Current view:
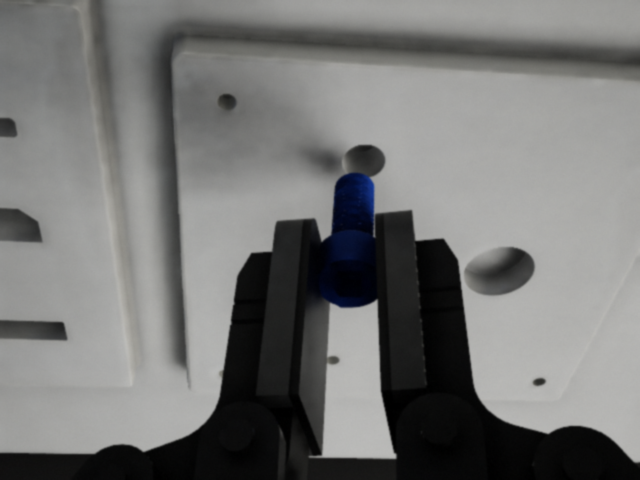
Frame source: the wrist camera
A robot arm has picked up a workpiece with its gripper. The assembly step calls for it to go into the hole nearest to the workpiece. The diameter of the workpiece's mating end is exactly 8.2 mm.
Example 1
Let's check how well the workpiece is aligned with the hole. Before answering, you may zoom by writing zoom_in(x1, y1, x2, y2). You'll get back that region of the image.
zoom_in(260, 110, 450, 300)
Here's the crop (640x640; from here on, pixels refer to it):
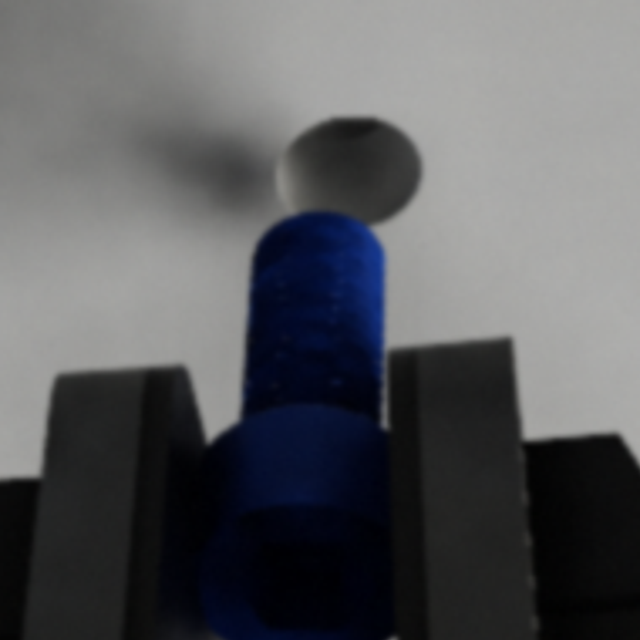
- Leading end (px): (318, 261)
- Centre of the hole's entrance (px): (349, 175)
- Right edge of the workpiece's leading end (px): (385, 257)
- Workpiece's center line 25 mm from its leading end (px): (306, 546)
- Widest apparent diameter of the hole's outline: 142 px
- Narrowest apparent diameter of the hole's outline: 110 px
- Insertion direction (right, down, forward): [-0.03, -0.70, 0.72]
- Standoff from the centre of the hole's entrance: 6.0 mm
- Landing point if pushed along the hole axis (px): (312, 200)
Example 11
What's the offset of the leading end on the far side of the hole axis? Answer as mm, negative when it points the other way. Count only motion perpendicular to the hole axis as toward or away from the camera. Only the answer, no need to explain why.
+1.6
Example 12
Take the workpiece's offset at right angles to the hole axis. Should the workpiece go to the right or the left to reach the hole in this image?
The right
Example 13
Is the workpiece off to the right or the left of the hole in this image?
The left
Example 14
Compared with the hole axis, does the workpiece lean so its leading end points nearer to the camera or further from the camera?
Further
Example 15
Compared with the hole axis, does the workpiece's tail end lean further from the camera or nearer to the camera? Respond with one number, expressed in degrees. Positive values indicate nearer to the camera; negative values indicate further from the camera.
+2
